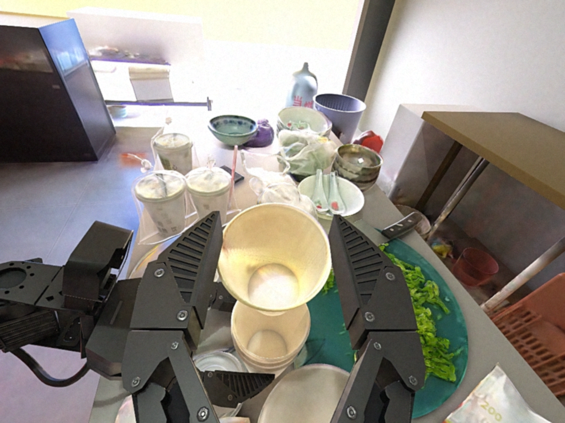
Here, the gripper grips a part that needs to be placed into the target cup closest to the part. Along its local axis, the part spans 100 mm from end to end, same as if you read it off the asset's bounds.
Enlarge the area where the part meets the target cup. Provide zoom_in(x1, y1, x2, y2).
zoom_in(140, 190, 370, 420)
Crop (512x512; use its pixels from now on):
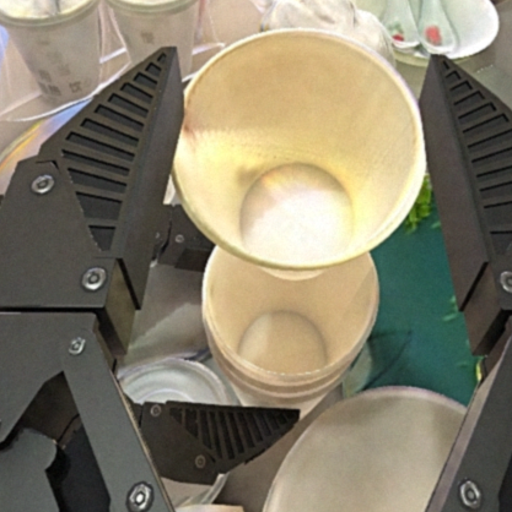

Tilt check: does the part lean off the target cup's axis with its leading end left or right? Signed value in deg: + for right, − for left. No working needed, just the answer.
2

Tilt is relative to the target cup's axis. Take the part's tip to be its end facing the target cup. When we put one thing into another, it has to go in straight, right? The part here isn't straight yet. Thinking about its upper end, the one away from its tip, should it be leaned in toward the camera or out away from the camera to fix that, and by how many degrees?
Out away from the camera, 16 degrees.

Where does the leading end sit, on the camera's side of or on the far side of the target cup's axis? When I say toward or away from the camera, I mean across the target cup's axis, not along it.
Far side

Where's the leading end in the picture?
(296, 219)

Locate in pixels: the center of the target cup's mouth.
(291, 282)

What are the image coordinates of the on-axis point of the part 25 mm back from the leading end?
(296, 204)

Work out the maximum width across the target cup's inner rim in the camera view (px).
168

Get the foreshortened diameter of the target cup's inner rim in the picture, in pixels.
164

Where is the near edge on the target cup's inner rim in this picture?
(279, 373)

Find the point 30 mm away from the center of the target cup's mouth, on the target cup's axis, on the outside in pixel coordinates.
(296, 249)

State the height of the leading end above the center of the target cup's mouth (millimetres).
17

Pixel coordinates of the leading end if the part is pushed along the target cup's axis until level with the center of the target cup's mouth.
(293, 238)

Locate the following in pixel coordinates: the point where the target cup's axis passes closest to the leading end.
(294, 264)

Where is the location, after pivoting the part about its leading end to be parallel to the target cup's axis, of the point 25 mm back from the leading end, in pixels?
(300, 189)
